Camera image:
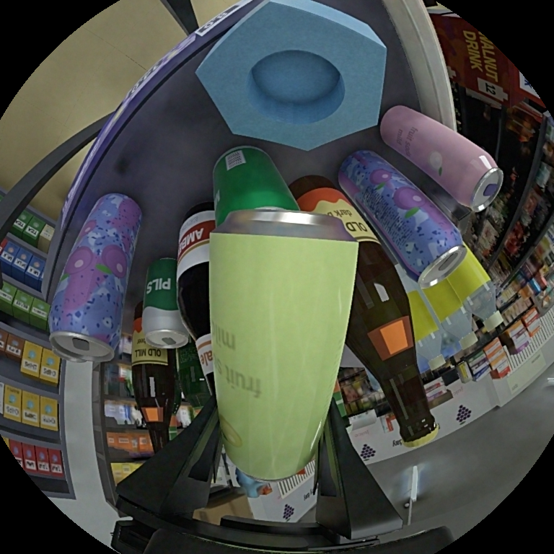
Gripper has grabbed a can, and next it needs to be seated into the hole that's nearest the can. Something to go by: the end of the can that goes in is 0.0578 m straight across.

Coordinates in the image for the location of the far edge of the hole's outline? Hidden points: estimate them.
(293, 124)

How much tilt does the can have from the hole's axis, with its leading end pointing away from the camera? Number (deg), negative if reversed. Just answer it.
-20.0

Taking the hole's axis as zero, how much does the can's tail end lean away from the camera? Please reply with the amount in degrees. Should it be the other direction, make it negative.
20.0

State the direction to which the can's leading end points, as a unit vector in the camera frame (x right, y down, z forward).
[0.06, -0.98, -0.20]

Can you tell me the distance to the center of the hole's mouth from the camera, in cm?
14.8 cm

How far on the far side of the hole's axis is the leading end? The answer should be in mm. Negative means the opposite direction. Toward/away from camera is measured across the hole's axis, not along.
-1

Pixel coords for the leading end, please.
(285, 215)

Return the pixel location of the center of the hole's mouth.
(295, 91)

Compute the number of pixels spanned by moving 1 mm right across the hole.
1.7

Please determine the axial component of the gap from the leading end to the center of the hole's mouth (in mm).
88

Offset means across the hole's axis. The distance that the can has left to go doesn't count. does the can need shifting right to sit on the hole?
yes

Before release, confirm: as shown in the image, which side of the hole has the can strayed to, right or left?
Left

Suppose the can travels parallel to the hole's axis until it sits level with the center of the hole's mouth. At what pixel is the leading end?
(293, 90)

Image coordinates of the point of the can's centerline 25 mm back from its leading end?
(281, 277)
